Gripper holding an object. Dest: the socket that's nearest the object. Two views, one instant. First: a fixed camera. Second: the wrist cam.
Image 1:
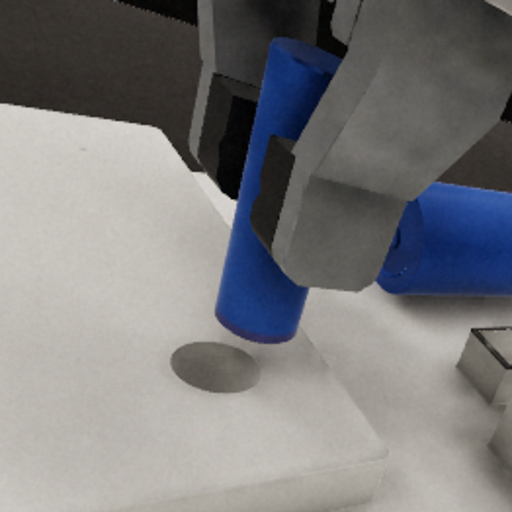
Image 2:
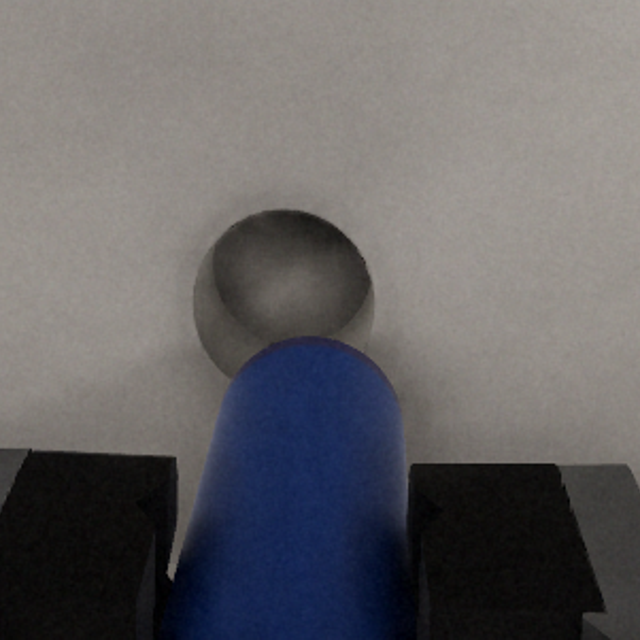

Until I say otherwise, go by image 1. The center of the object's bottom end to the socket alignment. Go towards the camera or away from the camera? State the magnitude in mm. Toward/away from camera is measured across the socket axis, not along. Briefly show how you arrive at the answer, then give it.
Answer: Image 1: leading end at [256, 322], socket at [217, 366]
Image 2: leading end at [310, 428], socket at [283, 303]
Let g be the gap along the axis, d the offset away from image 1's camera, and s the offset to the right in image 1
s ≈ 5.9 mm
In image 1 it looks 10.0 mm out along the axis: 0.81 g + 0.59 d - 0.01 s = 10.0
In image 2 it looks 4.7 mm across the axis (right is positive): 0.97 d - 0.23 s = 4.7
Solving: g = 7.9 mm, d = 6.2 mm
Answer: Towards, 6.2 mm
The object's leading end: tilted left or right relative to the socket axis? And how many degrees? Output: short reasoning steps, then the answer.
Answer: Leading end at [256, 322]
30 mm back along its center line: [290, 178]
If it were straight, that would be at [280, 177]
The difference has a component of 10.4 px right
At about 6.09 px/mm, that's 10.4 / 6.09 = 1.7 mm
Its rear end leans asin(1.7 / 30) = 3° that way, so its leading end points left
Answer: Left, 3°
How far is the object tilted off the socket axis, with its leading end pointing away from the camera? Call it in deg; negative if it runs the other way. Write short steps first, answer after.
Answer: If it were straight, the object would be seen about 58° from end-on
It's seen about 60° from end-on
Its rear end leans 60 - 58 = 2° away from the camera, so its leading end points towards the camera
Answer: -2
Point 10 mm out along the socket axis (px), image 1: [222, 323]
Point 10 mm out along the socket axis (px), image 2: [275, 338]
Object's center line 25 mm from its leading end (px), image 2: [293, 611]
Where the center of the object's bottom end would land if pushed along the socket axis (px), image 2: [314, 393]
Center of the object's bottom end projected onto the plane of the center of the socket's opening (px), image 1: [250, 354]
